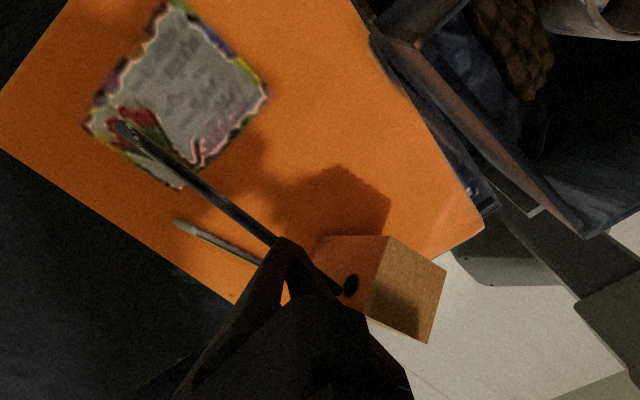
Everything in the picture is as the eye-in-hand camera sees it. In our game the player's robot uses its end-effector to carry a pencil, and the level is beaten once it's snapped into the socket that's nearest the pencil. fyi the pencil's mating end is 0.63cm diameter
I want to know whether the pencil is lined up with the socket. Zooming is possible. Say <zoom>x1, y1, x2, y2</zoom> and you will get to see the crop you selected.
<zoom>300, 250, 400, 350</zoom>
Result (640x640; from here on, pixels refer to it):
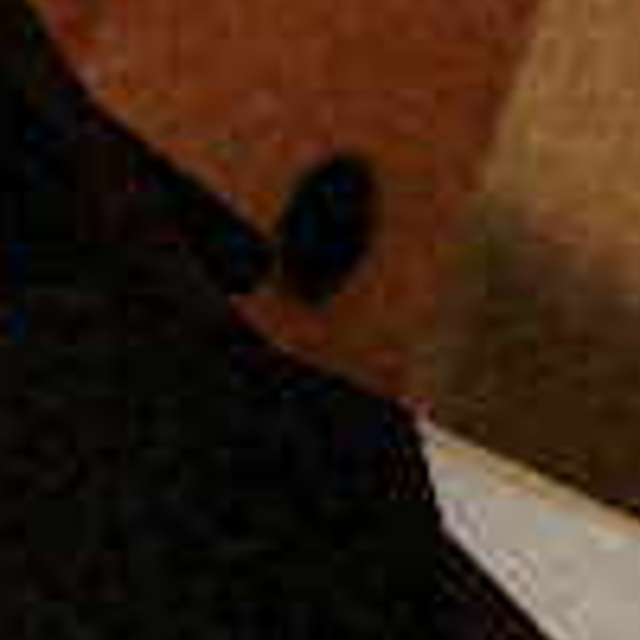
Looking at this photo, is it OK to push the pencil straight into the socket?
No. Swing the pencil's rear end 10 degrees toward the bottom of the picture and 11 degrees nearer to the camera, pivoting on its leading end. Move the pencil 5.8 mm toward the top of the picture. Then push it straight in.
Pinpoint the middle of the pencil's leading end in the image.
(260, 276)
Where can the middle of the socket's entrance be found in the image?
(324, 227)
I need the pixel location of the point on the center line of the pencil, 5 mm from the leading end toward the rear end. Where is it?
(213, 240)
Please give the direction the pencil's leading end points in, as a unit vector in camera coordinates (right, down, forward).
[0.77, 0.62, 0.15]
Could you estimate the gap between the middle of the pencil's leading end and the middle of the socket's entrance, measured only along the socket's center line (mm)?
4.8
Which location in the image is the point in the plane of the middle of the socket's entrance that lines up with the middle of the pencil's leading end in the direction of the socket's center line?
(305, 298)
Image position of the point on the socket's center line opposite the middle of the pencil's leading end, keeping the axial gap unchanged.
(280, 204)
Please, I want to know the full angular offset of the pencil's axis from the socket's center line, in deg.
15
